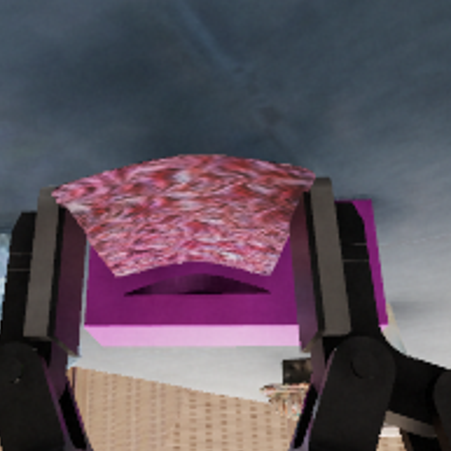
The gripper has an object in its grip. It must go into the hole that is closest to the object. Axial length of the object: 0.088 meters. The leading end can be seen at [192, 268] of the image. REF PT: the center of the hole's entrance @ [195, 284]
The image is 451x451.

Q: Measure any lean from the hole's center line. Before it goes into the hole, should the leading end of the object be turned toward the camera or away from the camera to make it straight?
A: toward
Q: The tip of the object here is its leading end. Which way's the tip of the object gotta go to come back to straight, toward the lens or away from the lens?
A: Toward
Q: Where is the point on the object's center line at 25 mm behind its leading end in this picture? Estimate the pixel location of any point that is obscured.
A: [190, 250]
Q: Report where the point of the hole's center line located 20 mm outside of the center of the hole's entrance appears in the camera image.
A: [193, 266]
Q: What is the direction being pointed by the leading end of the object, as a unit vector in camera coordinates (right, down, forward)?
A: [0.07, 0.26, 0.96]
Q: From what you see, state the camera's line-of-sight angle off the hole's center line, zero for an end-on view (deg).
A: 19 degrees
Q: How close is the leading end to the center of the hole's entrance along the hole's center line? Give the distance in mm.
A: Hard to tell at this size: probably 10 to 32 mm. A closer look would settle it.
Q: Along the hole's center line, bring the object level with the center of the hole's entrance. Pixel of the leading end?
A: [194, 284]
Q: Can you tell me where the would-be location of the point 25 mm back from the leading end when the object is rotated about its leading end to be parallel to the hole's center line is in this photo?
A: [189, 242]
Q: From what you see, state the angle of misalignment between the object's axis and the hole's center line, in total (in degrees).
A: 6 degrees
